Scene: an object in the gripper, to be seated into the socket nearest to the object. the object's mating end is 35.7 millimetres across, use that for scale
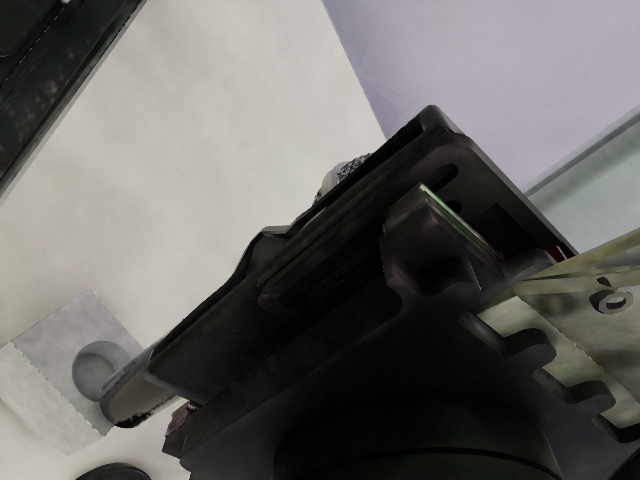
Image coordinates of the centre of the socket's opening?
(104, 370)
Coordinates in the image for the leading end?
(127, 399)
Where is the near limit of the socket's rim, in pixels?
(75, 387)
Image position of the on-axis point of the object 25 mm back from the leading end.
(145, 386)
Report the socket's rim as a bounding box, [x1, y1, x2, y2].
[71, 340, 134, 402]
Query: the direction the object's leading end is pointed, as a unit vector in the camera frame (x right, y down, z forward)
[-0.67, 0.50, 0.55]
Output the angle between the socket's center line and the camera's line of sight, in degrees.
30 deg
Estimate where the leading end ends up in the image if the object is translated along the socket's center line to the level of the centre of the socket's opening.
(123, 401)
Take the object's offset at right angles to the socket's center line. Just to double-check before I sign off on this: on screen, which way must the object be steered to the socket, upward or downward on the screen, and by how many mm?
Upward, 22.8 mm
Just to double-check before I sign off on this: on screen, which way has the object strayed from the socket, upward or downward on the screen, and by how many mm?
Downward, 22.8 mm
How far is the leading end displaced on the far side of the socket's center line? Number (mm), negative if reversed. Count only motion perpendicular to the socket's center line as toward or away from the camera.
+0.8
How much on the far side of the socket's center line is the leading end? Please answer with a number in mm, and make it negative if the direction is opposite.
+0.8
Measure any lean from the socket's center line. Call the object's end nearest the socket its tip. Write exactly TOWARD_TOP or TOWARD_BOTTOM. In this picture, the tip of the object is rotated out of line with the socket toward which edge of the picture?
TOWARD_BOTTOM
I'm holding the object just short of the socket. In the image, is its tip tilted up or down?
Down
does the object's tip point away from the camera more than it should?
yes
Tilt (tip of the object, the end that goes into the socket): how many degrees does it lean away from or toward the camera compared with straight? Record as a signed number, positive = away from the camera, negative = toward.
3°
